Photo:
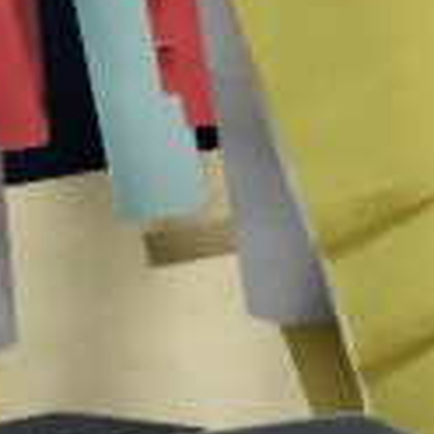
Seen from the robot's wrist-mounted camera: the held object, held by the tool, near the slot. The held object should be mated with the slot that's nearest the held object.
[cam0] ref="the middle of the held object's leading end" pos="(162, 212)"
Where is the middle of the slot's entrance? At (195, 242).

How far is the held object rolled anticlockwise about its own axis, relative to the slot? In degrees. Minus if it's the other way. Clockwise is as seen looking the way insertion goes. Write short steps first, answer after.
Across its leading end, its midline runs from (119, 218) to (206, 206)
Matched to the slot, that would run from (119, 218) to (206, 206)
So it's rolled about 0°
Final answer: 0
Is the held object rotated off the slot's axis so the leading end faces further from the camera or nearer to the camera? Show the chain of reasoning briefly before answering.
If it were straight, the held object would be seen about 34° from end-on
It's seen about 45° from end-on
Its back end leans 45 - 34 = 11° further from the camera, so its leading end points nearer to the camera
Final answer: nearer
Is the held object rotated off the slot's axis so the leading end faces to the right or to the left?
left
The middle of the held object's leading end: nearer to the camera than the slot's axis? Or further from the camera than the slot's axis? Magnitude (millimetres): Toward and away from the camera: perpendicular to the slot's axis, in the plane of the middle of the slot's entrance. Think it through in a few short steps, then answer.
Leading end at (162, 212), slot at (195, 242)
Gap along the axis ≈ 11.0 mm
Pushed straight in, it lands at (183, 274)
Its miss has a component of 26.6 px nearer to the camera
Scale that way ≈ 8.97 px/mm
Offset = 26.6 / 8.97 = 3.0 mm
Final answer: 3.0 mm nearer
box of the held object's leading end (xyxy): [118, 199, 207, 224]
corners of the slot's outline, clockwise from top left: (139, 234), (247, 215), (252, 250), (143, 270)
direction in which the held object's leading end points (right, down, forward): [0.17, 0.76, 0.63]
